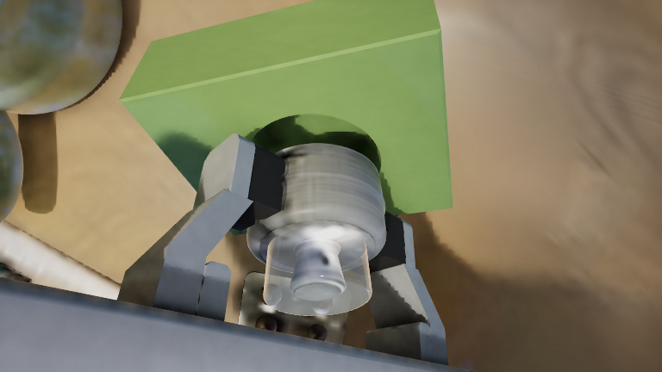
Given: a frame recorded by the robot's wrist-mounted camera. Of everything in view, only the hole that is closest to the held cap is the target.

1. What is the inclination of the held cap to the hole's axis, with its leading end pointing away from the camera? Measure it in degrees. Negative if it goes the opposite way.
-3
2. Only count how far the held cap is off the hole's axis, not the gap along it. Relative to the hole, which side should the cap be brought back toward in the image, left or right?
Left
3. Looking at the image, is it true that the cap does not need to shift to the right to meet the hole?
Yes
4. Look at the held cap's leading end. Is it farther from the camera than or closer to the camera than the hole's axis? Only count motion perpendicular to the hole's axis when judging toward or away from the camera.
farther
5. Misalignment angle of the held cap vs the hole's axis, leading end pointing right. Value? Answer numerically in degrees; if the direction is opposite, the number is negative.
-5
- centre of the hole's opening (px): x=314, y=164
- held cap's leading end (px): x=316, y=183
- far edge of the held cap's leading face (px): x=313, y=215
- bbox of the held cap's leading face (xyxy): [252, 141, 379, 215]
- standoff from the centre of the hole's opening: 5 mm
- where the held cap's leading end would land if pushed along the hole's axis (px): x=317, y=172
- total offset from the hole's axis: 4 mm
